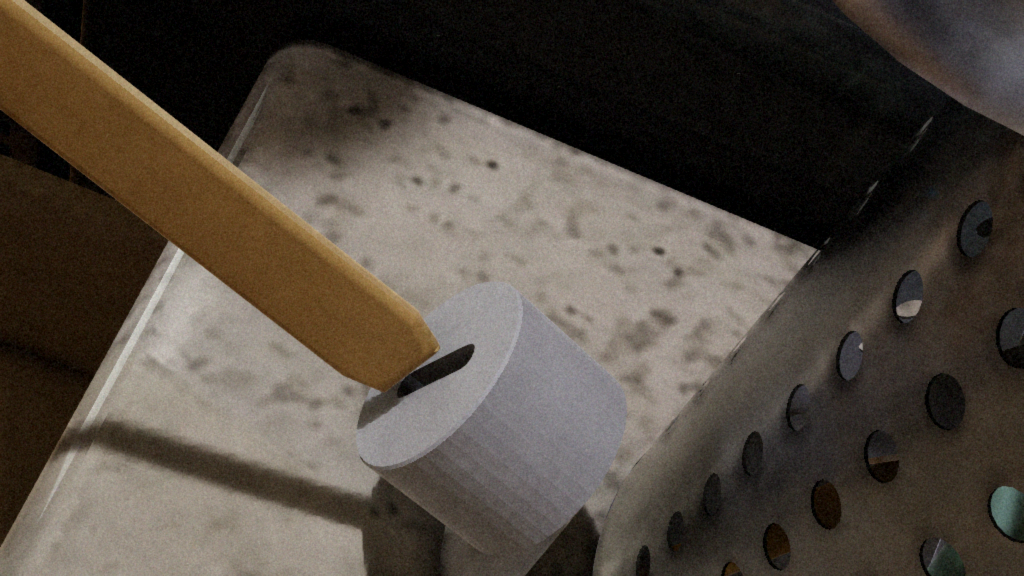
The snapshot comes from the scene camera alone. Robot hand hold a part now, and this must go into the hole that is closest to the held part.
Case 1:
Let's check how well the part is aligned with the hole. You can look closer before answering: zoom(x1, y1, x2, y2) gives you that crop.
zoom(90, 120, 500, 530)
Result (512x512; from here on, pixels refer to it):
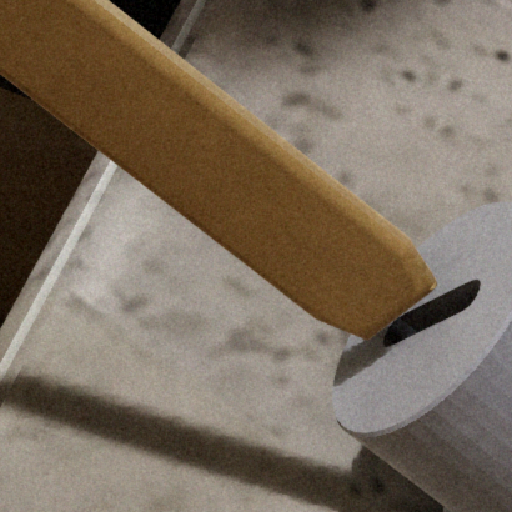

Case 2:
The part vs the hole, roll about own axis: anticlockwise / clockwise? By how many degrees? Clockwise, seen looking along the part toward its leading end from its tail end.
anticlockwise, 16 deg

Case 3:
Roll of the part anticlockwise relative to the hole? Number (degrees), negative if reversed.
16

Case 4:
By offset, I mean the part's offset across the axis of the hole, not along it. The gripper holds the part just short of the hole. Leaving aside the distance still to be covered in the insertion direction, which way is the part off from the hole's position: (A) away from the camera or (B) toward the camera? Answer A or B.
A

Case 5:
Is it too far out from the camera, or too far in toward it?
Too far out from the camera, 1 mm.

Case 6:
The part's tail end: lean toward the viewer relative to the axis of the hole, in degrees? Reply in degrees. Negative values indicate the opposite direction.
0

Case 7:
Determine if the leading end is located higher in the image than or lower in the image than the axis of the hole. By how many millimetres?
lower, 2 mm

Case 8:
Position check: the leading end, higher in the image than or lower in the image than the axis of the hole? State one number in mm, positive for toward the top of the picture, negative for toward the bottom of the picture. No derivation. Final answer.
-2

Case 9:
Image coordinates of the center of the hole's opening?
(430, 313)

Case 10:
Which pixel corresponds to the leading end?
(403, 311)

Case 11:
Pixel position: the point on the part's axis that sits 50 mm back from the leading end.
(127, 85)

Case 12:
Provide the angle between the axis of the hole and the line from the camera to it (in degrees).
65 deg

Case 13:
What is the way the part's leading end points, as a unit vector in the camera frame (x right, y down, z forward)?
[0.68, 0.61, 0.42]

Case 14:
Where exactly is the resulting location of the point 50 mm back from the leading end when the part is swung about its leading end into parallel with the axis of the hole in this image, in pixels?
(128, 85)

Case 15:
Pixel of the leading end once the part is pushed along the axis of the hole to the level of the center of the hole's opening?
(417, 323)
